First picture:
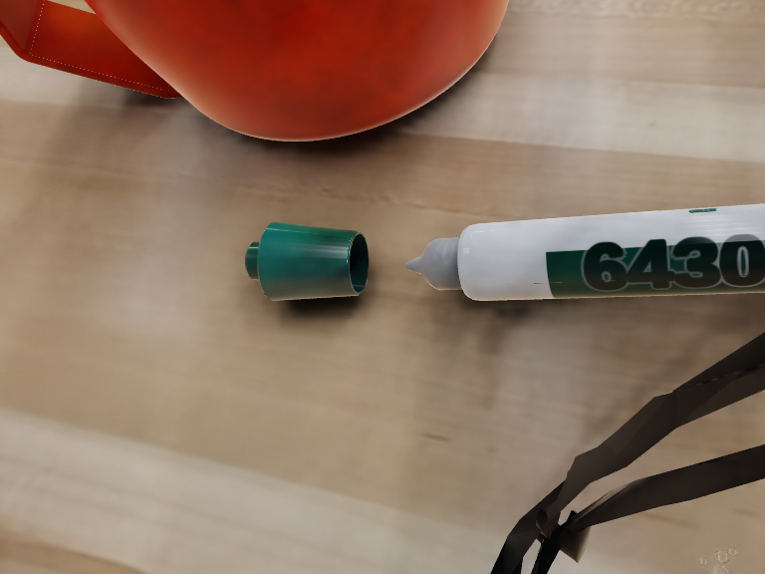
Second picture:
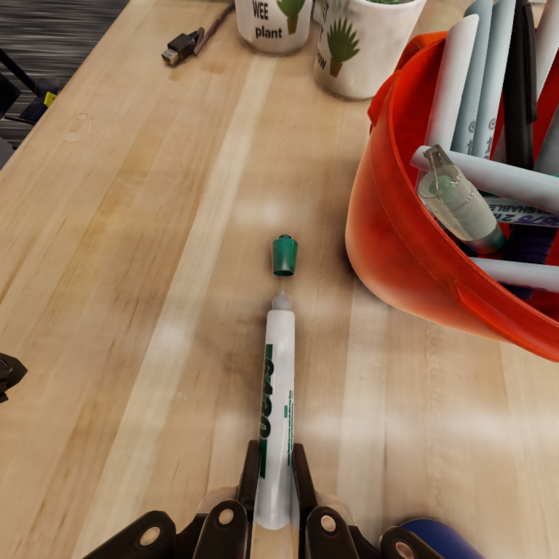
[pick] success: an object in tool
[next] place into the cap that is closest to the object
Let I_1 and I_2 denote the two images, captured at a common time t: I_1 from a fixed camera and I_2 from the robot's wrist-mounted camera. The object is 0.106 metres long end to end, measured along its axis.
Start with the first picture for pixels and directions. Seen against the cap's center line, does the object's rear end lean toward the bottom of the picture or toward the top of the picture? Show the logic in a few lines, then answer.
Leading end at (406, 265)
50 mm back along its center line: (627, 254)
If it were straight, that would be at (628, 271)
The difference has a component of 16.4 px toward the top of the picture
At about 4.68 px/mm, that's 16.4 / 4.68 = 3.5 mm
Its rear end leans asin(3.5 / 50) = 4° that way, so its leading end points toward the bottom of the picture
=> Up
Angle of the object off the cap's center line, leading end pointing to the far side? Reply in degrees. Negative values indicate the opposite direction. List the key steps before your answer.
If it were straight, the object would be seen about 74° from end-on
It's seen about 69° from end-on
Its rear end leans 74 - 69 = 5° to the near side, so its leading end points to the far side
=> 5
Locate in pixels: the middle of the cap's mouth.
(359, 263)
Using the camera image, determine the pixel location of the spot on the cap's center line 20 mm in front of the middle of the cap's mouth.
(441, 265)
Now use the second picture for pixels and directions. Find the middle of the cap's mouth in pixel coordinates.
(283, 273)
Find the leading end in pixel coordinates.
(282, 289)
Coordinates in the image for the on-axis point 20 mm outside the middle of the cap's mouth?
(282, 302)
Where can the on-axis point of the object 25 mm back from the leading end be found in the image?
(280, 328)
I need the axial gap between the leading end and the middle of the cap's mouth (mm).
11.6
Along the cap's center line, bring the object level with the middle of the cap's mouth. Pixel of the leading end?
(282, 273)
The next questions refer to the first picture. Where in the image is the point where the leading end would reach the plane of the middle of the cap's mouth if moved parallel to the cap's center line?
(358, 264)
